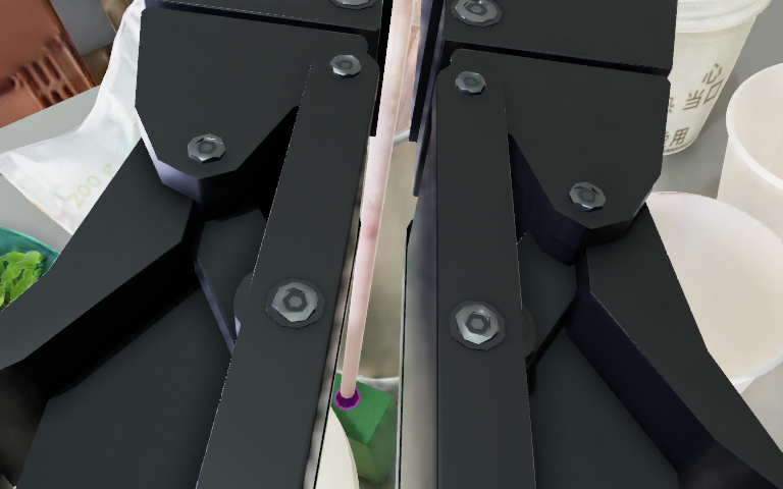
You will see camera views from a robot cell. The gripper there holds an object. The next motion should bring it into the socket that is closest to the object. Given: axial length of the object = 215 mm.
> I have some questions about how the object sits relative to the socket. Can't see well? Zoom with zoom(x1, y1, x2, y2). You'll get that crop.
zoom(300, 330, 410, 440)
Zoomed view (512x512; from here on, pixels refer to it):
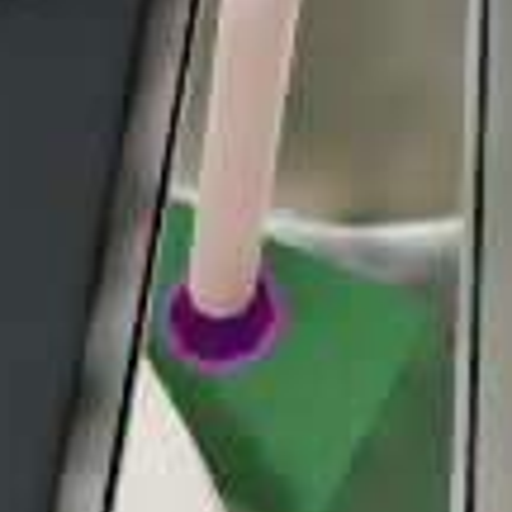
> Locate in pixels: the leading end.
(220,290)
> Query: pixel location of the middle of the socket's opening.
(221,314)
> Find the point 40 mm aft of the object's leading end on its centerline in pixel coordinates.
(252,59)
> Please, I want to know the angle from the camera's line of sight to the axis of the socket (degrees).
28 degrees
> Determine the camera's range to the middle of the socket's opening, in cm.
30.8 cm
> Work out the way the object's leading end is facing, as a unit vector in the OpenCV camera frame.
[-0.11, 0.60, 0.79]
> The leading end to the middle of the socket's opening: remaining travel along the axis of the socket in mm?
1.5 mm
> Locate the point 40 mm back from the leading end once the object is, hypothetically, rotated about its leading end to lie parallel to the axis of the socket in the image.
(137,54)
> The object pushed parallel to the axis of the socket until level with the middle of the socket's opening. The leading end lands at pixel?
(223,298)
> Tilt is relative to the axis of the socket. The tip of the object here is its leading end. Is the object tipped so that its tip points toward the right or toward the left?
Its tip points toward the left.
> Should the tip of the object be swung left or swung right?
It should be swung right.
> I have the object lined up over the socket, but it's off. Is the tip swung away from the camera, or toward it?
Away from the camera.
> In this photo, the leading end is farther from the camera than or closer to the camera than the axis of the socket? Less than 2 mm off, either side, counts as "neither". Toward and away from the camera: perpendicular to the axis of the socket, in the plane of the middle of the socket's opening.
neither
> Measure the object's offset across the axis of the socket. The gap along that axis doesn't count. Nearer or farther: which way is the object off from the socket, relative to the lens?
Farther
